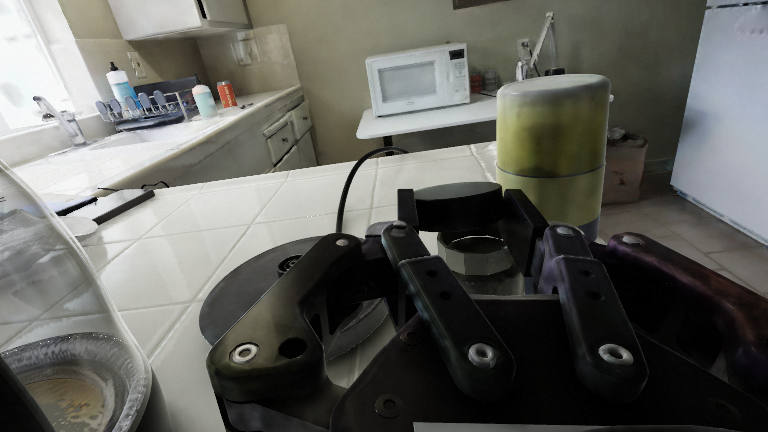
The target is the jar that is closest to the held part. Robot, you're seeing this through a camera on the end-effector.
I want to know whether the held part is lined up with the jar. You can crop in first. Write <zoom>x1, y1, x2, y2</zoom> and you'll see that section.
<zoom>360, 90, 580, 310</zoom>
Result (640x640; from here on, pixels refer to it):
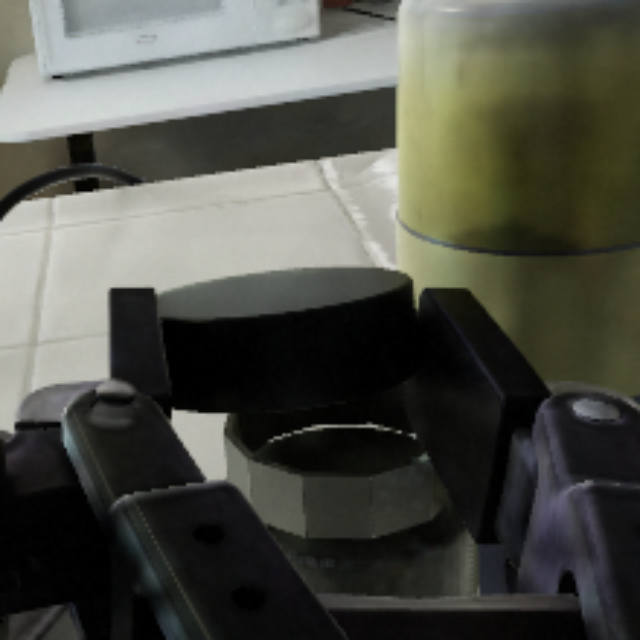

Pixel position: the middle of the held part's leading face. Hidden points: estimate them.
(276,377)

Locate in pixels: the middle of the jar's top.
(340,416)

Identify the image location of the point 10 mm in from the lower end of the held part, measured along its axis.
(270,317)

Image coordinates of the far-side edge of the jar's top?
(334,365)

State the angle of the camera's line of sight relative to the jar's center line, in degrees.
61°

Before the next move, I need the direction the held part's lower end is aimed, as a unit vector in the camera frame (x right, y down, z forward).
[0.14, 0.97, 0.21]

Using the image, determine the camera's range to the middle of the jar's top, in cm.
18.6 cm

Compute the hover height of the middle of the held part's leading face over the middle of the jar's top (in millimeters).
9.3 mm

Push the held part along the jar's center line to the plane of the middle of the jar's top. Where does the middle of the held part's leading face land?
(280,427)

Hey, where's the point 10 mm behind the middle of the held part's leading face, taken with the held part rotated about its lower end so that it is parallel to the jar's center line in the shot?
(271,321)

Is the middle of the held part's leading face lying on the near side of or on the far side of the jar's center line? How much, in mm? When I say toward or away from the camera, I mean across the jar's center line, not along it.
Near side, 2.7 mm

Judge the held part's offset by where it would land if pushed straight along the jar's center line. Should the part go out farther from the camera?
Yes

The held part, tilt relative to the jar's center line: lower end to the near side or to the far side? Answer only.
Near side

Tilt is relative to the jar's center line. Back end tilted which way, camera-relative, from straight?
Away from the camera.

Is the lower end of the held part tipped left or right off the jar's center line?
Right

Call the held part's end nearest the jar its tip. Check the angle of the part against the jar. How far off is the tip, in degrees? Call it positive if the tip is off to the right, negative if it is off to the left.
+2°
